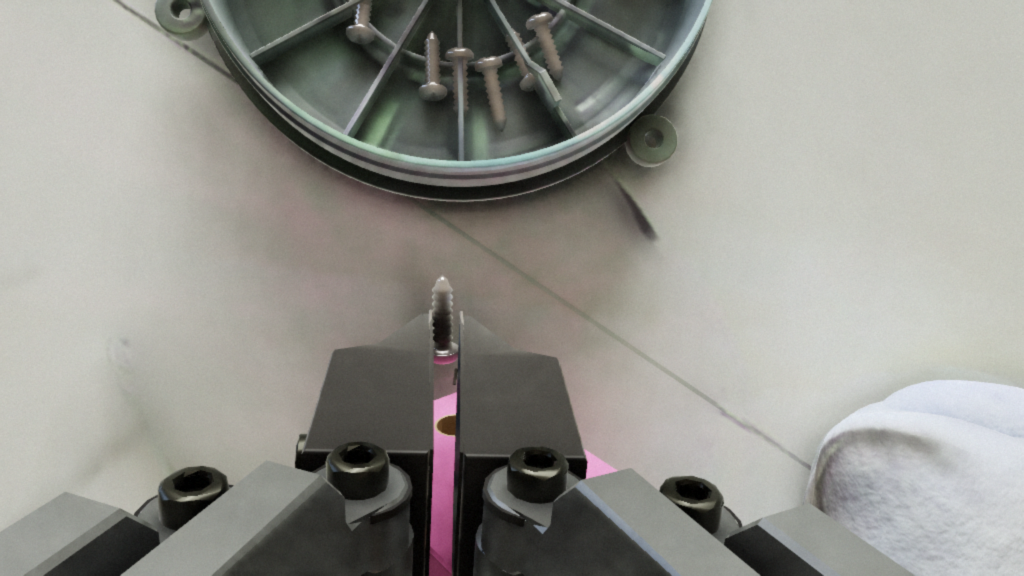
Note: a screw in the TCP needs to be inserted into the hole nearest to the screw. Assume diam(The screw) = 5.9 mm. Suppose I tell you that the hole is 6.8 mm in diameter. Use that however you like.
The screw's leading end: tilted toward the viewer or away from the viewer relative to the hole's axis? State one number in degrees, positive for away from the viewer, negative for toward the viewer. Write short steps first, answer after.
If it were straight, the screw would be seen about 63° from end-on
It's seen about 63° from end-on
Its back end leans 63 - 63 = 0°
=> 0

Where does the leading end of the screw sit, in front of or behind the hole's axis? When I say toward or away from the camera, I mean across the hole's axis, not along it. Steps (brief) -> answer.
Leading end at (442, 359), hole at (455, 425)
Gap along the axis ≈ 15.7 mm
Pushed straight in, it lands at (444, 437)
Its miss has a component of 12.2 px toward the viewer
Scale that way ≈ 3.0 px/mm
Offset = 12.2 / 3.0 = 4.1 mm
=> in front

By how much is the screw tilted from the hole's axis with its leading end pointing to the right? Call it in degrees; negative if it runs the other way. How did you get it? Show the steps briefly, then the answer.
Leading end at (442, 359)
10 mm back along its center line: (442, 305)
If it were straight, that would be at (441, 305)
The difference has a component of 0.6 px to the right
At about 6.02 px/mm, that's 0.6 / 6.02 = 0.1 mm
Its back end leans asin(0.1 / 10) = 1° that way, so its leading end points to the left
=> -1

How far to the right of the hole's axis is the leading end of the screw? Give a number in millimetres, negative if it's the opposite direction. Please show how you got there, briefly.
Leading end at (442, 359), hole at (455, 425)
Gap along the axis ≈ 15.7 mm
Pushed straight in, it lands at (444, 437)
Its miss has a component of 11.2 px to the left
Scale that way ≈ 5.55 px/mm
Offset = 11.2 / 5.55 = 2.0 mm
=> -2.0
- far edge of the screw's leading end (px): (442, 351)
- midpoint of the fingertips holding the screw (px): (442, 318)
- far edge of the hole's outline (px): (455, 415)
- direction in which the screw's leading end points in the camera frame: [-0.03, 0.93, 0.38]
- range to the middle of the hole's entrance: 15.5 cm
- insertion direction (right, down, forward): [-0.02, 0.92, 0.38]
